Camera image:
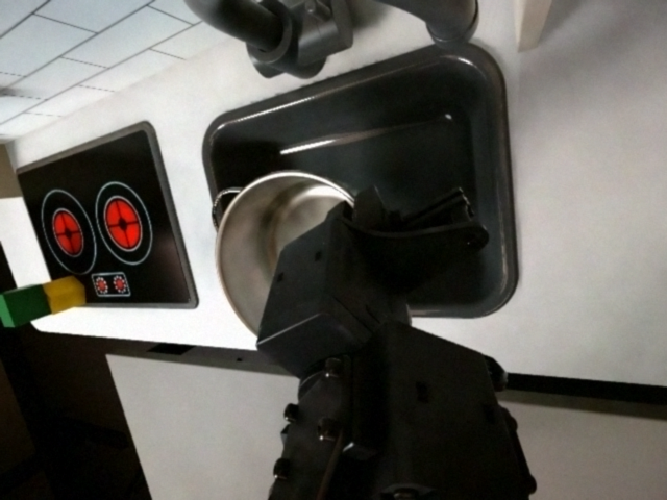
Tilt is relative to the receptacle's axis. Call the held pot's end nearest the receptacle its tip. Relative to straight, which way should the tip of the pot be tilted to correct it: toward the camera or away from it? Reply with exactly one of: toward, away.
toward
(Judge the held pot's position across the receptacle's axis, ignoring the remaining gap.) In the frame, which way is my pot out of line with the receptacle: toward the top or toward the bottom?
bottom
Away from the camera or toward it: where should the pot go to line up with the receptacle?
Toward it
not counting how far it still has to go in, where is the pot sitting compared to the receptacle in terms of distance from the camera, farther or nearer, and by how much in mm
farther, 13 mm
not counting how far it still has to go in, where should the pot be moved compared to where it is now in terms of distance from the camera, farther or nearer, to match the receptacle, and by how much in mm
nearer, 13 mm
